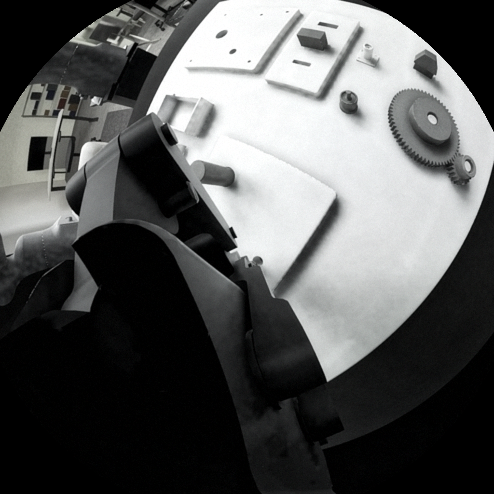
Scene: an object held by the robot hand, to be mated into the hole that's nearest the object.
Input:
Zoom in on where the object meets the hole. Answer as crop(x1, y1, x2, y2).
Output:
crop(210, 220, 310, 320)
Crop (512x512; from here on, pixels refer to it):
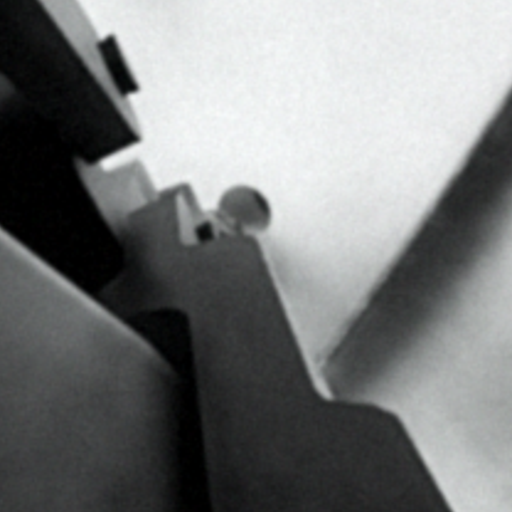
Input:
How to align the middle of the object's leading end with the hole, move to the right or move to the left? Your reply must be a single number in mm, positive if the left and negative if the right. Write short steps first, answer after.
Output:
Leading end at (217, 233), hole at (243, 214)
Gap along the axis ≈ 3.7 mm
Pushed straight in, it lands at (227, 226)
Its miss has a component of 16.2 px to the left
Scale that way ≈ 5.97 px/mm
Offset = 16.2 / 5.97 = 2.7 mm
Answer: -2.7
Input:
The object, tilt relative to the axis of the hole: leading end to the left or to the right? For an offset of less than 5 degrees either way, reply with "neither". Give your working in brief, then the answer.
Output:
Leading end at (217, 233)
10 mm back along its center line: (198, 258)
If it were straight, that would be at (187, 252)
The difference has a component of 10.8 px to the right
At about 6.35 px/mm, that's 10.8 / 6.35 = 1.7 mm
Its tail end leans asin(1.7 / 10) = 10° that way, so its leading end points to the left
Answer: Left
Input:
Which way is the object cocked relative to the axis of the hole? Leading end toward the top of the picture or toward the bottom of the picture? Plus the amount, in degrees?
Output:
3 degrees up
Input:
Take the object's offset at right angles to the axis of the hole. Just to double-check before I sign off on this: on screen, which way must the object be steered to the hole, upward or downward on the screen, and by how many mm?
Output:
Upward, 2.4 mm
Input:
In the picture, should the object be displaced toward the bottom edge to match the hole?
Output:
No
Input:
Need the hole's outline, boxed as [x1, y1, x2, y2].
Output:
[217, 185, 271, 242]
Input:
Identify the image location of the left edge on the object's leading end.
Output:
(191, 230)
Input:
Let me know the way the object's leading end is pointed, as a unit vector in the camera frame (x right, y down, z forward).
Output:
[0.30, -0.27, 0.92]
